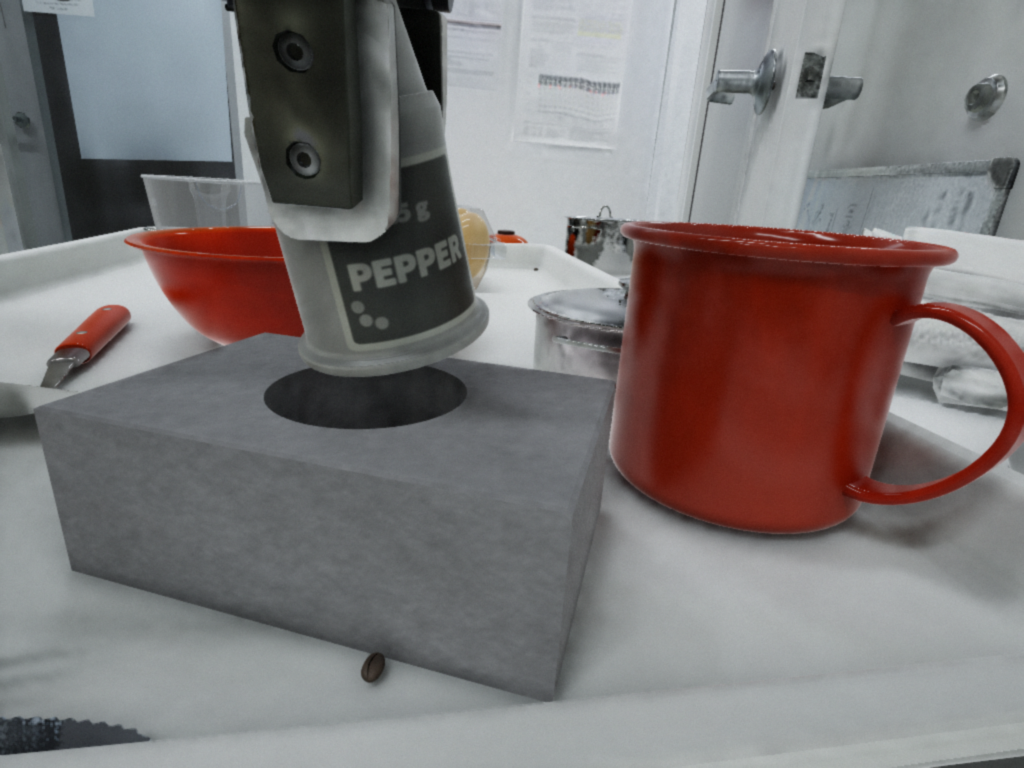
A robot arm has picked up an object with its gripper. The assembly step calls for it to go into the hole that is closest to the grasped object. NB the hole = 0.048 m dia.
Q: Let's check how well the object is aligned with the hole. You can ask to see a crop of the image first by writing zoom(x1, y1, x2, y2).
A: zoom(200, 150, 620, 570)
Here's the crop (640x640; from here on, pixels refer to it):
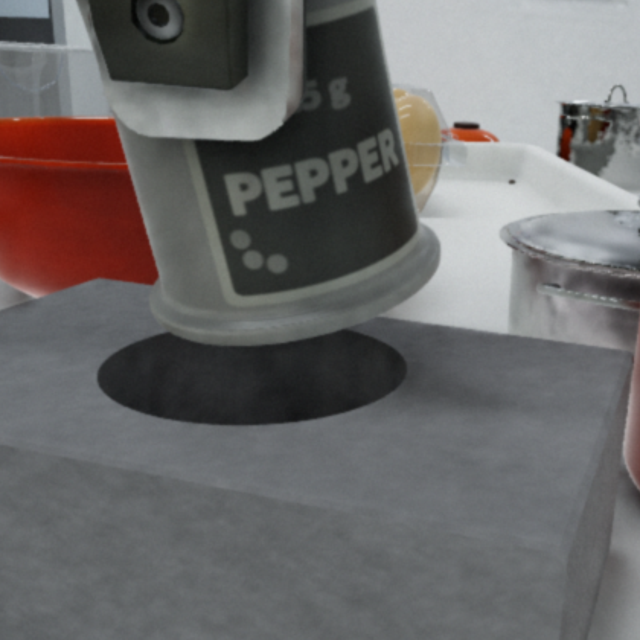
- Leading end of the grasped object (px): (300, 278)
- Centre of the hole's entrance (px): (258, 365)
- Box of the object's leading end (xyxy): [154, 225, 442, 349]
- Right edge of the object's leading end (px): (440, 251)
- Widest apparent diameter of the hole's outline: 308 px
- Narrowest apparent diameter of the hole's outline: 104 px
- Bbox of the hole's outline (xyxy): [98, 321, 406, 424]
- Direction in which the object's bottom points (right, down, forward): [0.12, 0.86, 0.49]
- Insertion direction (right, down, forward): [-0.06, 0.94, 0.33]
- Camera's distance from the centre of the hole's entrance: 14.3 cm
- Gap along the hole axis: 13.6 mm
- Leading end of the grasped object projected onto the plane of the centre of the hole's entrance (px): (301, 357)
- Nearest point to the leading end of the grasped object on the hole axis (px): (256, 283)
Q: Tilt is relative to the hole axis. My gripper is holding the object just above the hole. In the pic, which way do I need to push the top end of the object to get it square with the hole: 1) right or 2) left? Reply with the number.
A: 1
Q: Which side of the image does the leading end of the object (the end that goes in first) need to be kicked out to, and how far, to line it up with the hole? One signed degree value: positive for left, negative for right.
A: 12°
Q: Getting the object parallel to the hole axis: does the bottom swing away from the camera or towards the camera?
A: Towards
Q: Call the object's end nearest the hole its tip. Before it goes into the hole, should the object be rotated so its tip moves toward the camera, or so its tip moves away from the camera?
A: It should be rotated so its tip moves toward the camera.
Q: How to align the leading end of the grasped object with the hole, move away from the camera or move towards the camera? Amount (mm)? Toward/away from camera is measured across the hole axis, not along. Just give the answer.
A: Towards, 3.1 mm
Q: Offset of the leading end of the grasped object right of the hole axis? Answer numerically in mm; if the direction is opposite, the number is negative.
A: 6.9
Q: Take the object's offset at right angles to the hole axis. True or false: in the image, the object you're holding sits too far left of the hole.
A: False
